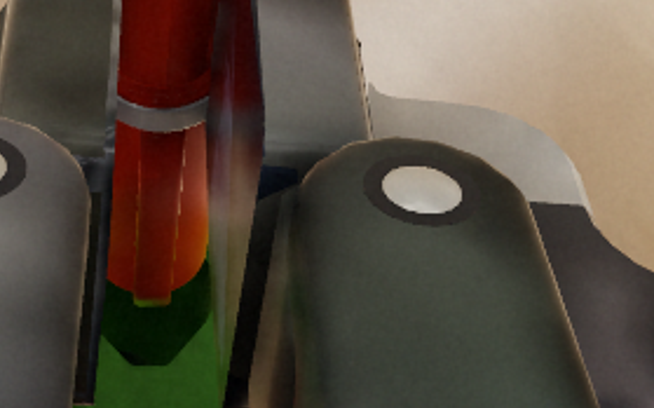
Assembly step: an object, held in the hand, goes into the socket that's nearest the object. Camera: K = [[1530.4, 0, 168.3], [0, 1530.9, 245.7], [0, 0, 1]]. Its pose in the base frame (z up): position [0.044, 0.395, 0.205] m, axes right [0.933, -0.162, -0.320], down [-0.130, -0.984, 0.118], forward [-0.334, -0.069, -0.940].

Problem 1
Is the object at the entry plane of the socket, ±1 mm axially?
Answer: yes

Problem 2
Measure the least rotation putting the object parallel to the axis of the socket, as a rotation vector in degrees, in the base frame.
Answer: [0, 4, -3]
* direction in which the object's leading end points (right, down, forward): [-0.04, 0.46, 0.89]
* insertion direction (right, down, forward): [-0.13, 0.46, 0.88]

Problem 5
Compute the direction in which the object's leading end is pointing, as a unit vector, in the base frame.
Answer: [-0.40, -0.51, -0.77]
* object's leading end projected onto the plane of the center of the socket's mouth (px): (148, 253)
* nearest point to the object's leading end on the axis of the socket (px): (146, 291)

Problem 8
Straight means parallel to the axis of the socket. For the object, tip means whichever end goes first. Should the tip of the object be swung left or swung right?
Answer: It should be swung left.

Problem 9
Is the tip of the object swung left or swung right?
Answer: It's swung right.

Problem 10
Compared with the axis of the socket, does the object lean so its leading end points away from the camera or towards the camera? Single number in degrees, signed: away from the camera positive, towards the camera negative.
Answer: 1
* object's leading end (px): (149, 251)
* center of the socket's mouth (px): (146, 293)

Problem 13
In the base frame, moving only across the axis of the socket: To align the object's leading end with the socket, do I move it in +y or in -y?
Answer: -y
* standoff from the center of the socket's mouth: 0.0005 m
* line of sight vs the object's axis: 27°
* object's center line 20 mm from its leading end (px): (156, 145)

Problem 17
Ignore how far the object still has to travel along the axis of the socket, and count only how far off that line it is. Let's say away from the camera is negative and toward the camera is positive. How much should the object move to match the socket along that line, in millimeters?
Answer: +4.4 mm
